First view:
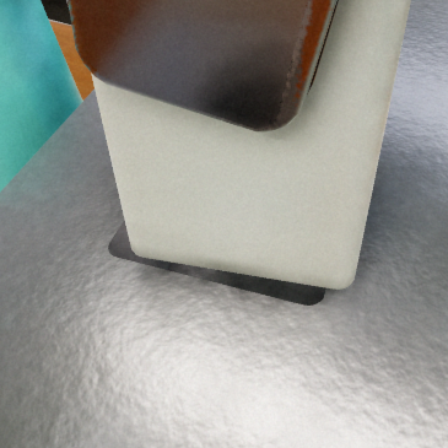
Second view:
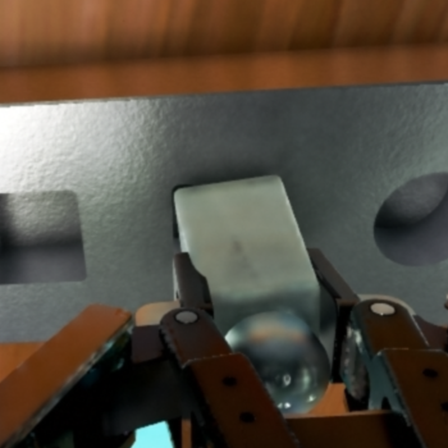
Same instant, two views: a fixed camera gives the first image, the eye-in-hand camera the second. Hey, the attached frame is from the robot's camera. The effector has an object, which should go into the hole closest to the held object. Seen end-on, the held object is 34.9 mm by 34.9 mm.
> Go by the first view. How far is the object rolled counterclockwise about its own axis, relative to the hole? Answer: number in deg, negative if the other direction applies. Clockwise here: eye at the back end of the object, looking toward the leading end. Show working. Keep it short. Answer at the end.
Across its leading end, its midline runs from [162, 183] to [359, 209]
Matched to the hole, that would run from [165, 177] to [358, 216]
So it's rolled about 5° counterclockwise
Answer: 5
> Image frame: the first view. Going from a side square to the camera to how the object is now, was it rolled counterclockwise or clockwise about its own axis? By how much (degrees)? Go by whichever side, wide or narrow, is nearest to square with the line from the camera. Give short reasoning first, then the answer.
Across its leading end, its midline runs from [162, 183] to [359, 209]
Square to the camera, that would run from [158, 197] to [359, 194]
So it's rolled about 11° clockwise
Answer: Clockwise, 11°
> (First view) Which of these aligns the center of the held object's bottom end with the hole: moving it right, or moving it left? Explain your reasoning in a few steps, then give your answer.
Leading end at [256, 195], hole at [239, 200]
Gap along the axis ≈ 2.7 mm
Pushed straight in, it lands at [256, 207]
Its miss has a component of 16.2 px right
Scale that way ≈ 5.55 px/mm
Offset = 16.2 / 5.55 = 2.9 mm
Answer: Left
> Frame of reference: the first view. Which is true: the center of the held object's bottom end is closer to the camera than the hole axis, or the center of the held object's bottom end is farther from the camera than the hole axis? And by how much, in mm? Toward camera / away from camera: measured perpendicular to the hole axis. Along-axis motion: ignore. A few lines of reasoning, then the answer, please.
The first view: leading end at [256, 195], hole at [239, 200]
The second view: leading end at [230, 226], hole at [226, 230]
Let g be the gap along the axis, d the offset away from the first view's camera, and s the offset to the right in the first view
s ≈ 2.9 mm
In the first view it looks 0.7 mm out along the axis: 0.72 g + 0.69 d - 0.02 s = 0.7
In the second view it looks 1.4 mm across the axis (right is positive): -1.0 d - 0.09 s = 1.4
Solving: g = 2.6 mm, d = -1.7 mm
Answer: Closer, 1.7 mm
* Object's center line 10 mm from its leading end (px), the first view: [256, 150]
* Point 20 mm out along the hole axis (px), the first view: [236, 101]
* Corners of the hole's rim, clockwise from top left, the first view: [184, 126], [360, 154], [320, 309], [102, 253]
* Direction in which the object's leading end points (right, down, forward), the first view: [0.08, 0.59, 0.80]
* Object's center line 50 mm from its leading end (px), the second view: [259, 320]
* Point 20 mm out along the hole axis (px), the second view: [234, 263]
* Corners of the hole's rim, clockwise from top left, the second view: [171, 185], [284, 179], [277, 272], [174, 277]
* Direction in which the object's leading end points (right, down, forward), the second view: [-0.02, -0.50, 0.86]
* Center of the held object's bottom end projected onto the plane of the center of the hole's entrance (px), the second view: [229, 222]
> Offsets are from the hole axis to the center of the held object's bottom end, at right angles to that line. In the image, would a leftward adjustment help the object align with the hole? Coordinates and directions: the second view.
Yes
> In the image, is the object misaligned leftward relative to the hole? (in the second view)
No
